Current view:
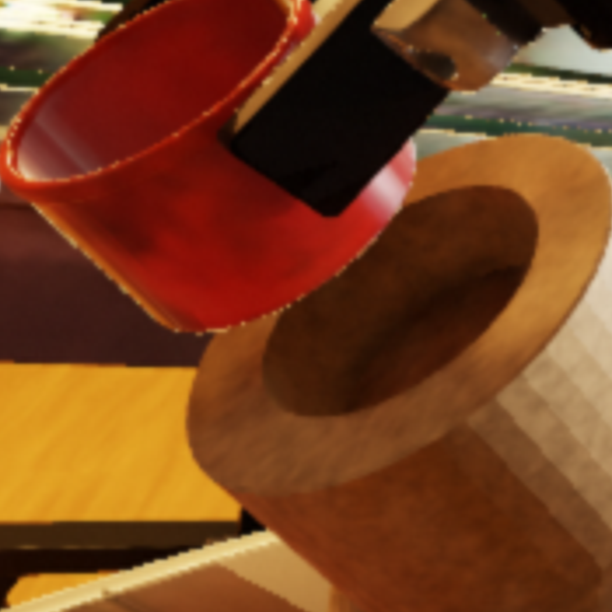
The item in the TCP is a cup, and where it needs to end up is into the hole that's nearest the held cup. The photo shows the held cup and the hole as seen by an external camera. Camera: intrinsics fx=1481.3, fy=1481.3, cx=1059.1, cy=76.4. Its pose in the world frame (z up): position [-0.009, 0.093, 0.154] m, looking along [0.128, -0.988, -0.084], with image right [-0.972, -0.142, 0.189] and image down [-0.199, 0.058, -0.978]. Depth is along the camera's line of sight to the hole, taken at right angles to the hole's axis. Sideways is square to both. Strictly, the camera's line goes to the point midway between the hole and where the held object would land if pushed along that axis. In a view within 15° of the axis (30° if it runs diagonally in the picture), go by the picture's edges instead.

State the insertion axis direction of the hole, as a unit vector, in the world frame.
[-0.37, -0.60, -0.71]
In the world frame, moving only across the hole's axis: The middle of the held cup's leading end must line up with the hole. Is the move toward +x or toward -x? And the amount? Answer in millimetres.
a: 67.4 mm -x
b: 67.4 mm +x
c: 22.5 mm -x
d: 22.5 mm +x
c
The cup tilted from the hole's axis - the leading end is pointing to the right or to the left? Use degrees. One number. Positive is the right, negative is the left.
-1
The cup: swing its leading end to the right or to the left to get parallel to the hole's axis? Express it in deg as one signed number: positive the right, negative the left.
1
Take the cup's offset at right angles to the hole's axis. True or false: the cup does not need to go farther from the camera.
True
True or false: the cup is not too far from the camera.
False
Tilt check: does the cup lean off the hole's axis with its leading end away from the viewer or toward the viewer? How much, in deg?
away, 1 degree
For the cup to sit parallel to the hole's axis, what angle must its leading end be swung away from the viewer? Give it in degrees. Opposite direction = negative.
-1
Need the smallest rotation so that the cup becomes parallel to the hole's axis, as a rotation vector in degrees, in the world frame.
[0, 1, -1]
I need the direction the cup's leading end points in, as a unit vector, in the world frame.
[-0.34, -0.61, -0.72]
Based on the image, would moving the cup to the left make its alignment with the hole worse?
Yes
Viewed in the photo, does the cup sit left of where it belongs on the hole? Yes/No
Yes
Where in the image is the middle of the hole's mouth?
[401, 293]
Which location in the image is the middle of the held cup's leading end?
[286, 223]
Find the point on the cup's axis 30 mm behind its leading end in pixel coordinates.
[174, 99]
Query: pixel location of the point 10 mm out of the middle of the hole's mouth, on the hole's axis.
[366, 254]
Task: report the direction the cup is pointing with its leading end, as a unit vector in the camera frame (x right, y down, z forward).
[0.29, 0.73, 0.62]
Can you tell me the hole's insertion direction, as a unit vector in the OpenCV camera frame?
[0.31, 0.73, 0.61]
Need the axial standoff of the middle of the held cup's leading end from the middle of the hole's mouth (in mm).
10.7 mm
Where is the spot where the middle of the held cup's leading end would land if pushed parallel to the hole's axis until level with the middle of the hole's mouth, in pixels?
[323, 263]
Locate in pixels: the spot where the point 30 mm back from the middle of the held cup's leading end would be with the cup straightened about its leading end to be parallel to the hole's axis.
[172, 99]
